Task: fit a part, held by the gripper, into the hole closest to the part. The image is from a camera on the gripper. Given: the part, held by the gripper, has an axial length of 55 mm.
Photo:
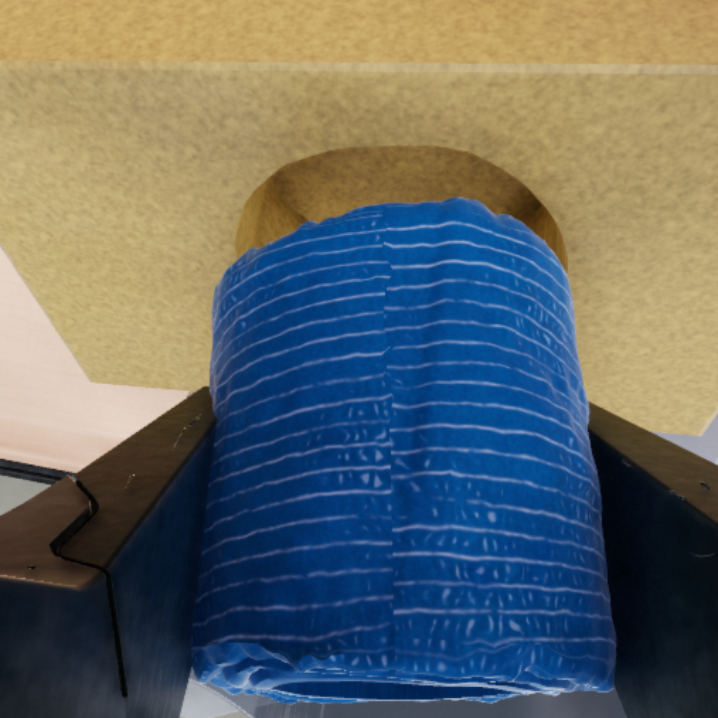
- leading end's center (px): (385, 291)
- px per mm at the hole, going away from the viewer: 4.1
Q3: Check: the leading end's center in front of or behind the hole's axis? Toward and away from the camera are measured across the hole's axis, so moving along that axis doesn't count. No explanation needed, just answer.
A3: in front
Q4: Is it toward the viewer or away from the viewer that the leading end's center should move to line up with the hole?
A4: away
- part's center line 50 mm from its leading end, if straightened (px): (337, 641)
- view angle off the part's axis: 58.8°
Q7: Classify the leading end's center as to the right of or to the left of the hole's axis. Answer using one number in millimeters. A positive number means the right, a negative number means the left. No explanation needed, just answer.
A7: -1
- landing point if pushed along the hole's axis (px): (392, 242)
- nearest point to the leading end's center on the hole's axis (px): (386, 316)
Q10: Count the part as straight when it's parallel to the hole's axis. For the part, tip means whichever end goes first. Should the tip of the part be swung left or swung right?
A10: It should be swung right.
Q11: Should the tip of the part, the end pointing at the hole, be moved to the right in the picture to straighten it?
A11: Yes
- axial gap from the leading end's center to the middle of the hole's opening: 9 mm
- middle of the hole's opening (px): (392, 268)
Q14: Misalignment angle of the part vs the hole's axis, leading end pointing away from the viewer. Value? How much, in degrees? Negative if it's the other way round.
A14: -5.7
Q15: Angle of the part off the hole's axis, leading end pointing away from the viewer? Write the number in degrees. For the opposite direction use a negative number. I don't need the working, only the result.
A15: -5.7
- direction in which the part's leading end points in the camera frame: [0.03, -0.92, 0.39]
